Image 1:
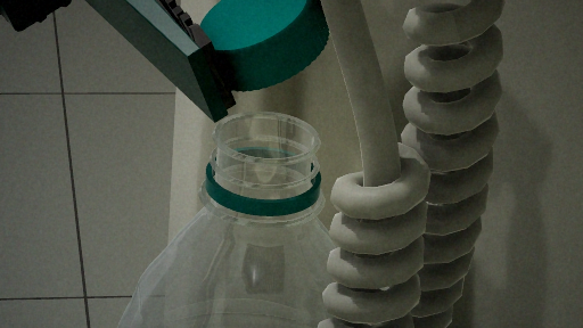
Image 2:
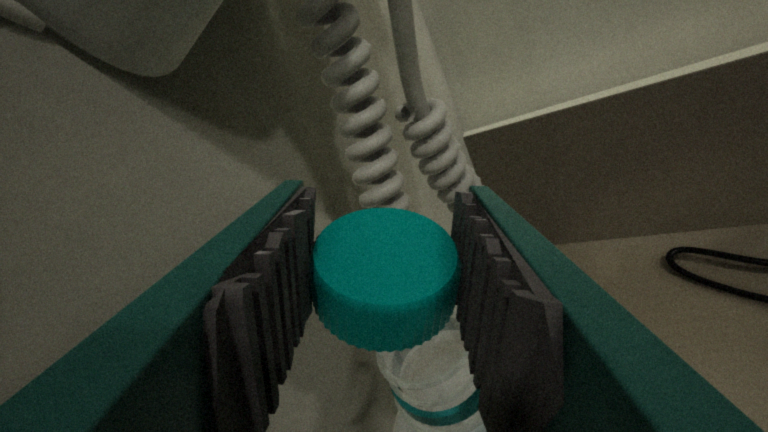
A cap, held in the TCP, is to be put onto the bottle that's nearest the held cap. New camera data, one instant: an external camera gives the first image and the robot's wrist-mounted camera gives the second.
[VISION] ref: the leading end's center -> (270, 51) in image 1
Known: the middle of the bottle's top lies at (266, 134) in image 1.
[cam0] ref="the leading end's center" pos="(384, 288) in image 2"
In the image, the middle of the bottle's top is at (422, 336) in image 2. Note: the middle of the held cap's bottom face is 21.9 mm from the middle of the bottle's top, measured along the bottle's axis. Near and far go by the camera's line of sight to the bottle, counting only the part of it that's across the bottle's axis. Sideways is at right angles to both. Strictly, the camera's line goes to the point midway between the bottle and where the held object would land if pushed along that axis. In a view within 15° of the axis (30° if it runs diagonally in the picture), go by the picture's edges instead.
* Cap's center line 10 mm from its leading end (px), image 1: (255, 19)
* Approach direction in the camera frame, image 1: [-0.08, 0.88, 0.47]
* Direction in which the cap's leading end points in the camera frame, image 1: [0.37, 0.75, 0.55]
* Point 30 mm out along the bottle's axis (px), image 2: (372, 252)
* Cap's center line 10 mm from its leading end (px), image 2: (385, 255)
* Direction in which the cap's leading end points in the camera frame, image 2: [-0.03, 0.81, 0.59]
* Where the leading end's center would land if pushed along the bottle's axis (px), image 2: (420, 347)
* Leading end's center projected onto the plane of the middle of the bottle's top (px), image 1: (264, 128)

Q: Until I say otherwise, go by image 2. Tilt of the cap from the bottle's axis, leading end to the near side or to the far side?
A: Far side

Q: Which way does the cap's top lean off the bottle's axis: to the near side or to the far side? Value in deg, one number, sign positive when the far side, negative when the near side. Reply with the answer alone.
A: -15

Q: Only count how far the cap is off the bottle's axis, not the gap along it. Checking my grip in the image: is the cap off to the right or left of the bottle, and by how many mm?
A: Left, 2.0 mm

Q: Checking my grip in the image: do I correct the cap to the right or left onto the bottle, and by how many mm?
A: Right, 2.0 mm

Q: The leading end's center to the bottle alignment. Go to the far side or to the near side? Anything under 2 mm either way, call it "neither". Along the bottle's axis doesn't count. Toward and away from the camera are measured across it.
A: Far side

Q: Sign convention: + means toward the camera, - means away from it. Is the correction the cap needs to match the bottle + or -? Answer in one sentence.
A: The correction is -.

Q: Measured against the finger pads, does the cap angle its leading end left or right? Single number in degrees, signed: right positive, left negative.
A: 0

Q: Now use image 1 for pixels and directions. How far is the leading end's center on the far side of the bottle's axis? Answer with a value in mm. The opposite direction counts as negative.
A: +3.2

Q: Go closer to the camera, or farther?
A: Closer.
